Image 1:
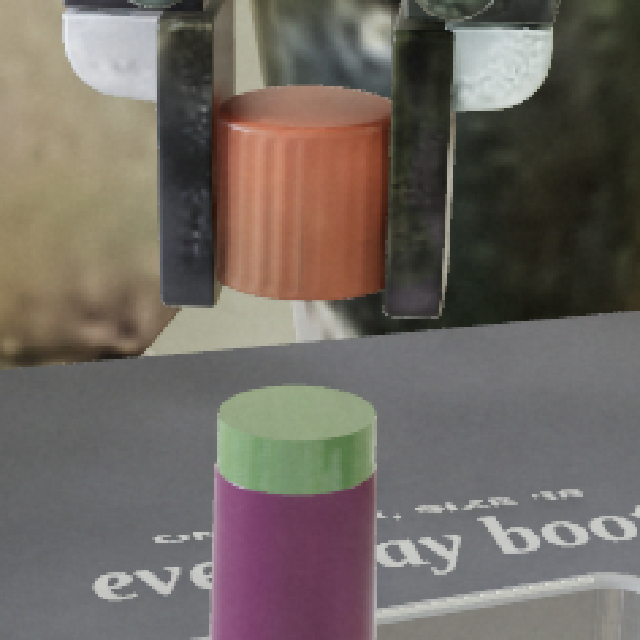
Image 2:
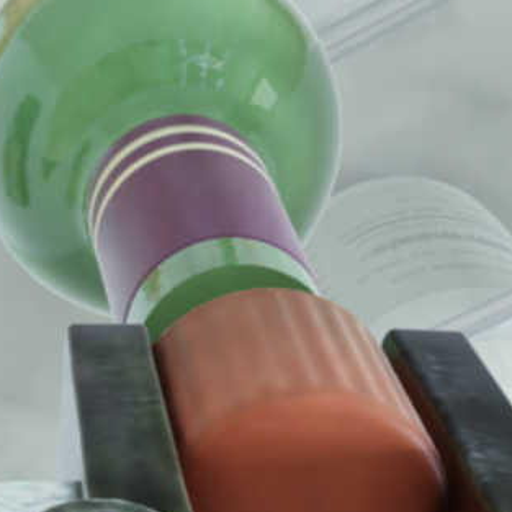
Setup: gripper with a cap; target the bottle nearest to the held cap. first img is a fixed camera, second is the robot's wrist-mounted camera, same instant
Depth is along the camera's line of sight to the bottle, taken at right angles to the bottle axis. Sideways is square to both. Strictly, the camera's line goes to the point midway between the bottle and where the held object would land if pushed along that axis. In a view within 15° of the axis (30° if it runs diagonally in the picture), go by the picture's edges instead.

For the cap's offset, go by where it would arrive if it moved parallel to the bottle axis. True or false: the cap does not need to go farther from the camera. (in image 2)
False

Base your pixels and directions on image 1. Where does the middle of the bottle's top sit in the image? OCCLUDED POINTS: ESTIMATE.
(297, 411)

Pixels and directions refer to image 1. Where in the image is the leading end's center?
(306, 273)

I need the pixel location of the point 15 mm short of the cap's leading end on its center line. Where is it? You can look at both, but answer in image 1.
(308, 159)

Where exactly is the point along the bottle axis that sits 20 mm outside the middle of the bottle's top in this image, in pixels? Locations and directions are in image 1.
(300, 266)

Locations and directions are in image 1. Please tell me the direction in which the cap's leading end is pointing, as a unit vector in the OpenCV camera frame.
[-0.02, 0.94, 0.34]

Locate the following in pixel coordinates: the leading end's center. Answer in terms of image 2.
(259, 411)

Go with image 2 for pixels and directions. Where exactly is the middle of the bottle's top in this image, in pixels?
(235, 361)

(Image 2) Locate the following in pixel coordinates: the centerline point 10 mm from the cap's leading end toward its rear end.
(278, 463)

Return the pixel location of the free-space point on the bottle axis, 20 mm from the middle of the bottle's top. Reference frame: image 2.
(267, 450)

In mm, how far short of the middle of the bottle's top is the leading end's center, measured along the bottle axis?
20.4 mm

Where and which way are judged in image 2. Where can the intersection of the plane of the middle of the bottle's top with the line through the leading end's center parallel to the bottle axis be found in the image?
(227, 323)

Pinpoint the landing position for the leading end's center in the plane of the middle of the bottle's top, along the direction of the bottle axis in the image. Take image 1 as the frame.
(303, 423)

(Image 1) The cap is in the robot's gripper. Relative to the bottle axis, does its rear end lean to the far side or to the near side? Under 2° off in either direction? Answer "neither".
neither

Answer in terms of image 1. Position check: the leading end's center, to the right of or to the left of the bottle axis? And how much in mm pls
right, 0.8 mm
